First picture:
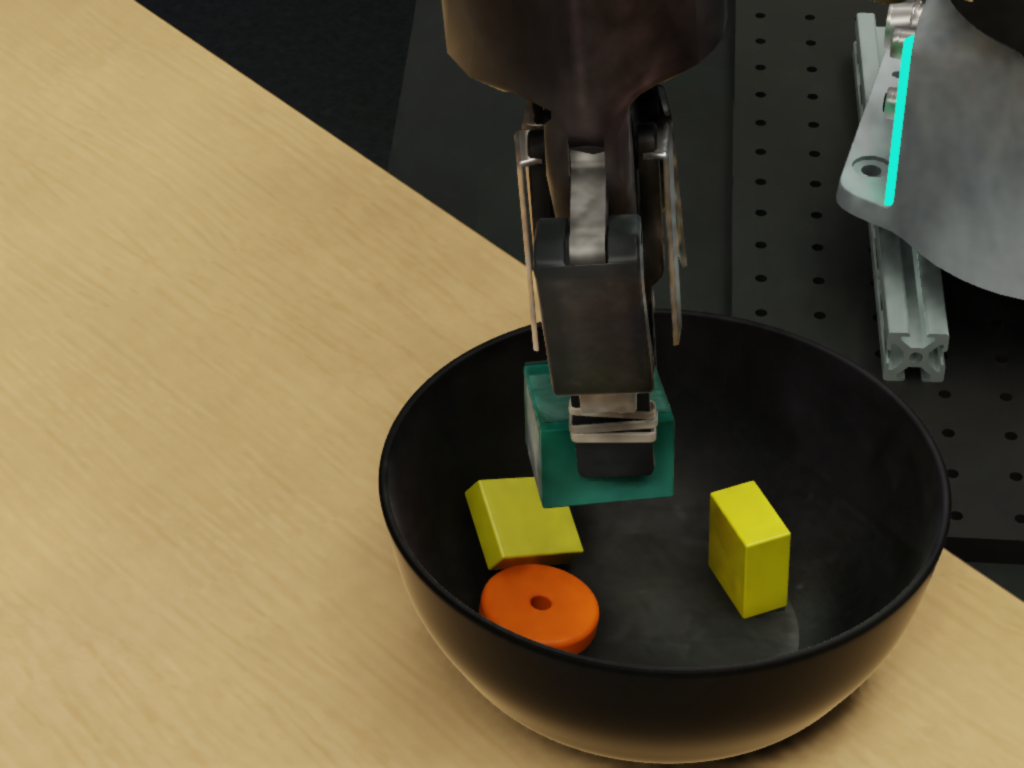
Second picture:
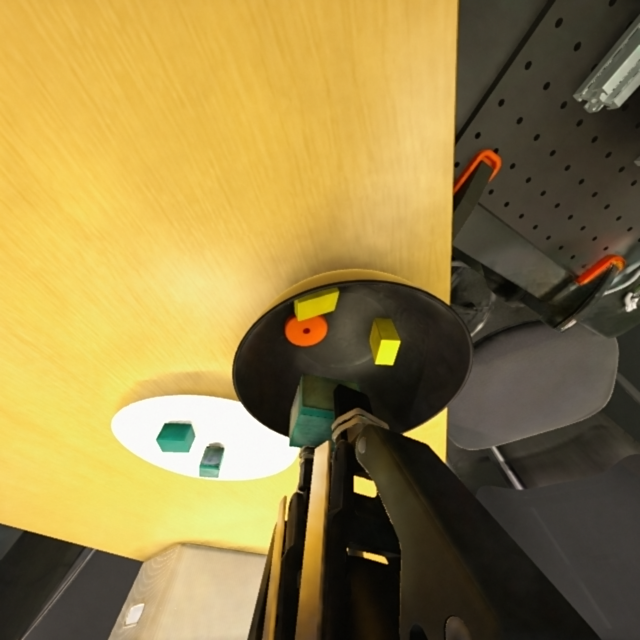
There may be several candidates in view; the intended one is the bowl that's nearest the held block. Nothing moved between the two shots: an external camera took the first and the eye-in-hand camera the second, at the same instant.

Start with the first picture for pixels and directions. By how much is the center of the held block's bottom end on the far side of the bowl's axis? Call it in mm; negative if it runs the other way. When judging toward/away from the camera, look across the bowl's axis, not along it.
-9.5
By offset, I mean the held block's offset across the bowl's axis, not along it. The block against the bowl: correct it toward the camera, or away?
away
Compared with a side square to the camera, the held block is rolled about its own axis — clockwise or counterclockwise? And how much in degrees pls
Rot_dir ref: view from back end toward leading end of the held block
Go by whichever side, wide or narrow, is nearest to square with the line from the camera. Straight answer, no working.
9 degrees counterclockwise
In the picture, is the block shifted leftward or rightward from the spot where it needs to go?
It's shifted leftward.
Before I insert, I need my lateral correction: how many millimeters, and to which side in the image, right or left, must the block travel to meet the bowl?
19.9 mm, right
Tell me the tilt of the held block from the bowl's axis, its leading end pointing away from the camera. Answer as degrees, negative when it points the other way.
-6
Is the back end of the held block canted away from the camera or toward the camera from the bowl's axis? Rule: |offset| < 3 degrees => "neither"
away
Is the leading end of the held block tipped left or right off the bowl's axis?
right
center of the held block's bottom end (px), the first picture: (597, 469)
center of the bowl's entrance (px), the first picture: (664, 475)
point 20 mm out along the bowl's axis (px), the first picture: (667, 424)
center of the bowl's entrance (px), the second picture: (352, 386)
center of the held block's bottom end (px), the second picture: (323, 397)
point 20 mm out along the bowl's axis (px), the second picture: (356, 410)
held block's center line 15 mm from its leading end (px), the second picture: (324, 415)
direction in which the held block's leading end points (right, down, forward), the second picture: [-0.06, -0.47, 0.88]
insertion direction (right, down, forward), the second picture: [-0.04, -0.57, 0.82]
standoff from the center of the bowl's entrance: 9.2 mm
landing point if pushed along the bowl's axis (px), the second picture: (322, 386)
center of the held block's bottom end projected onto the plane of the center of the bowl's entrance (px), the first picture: (596, 492)
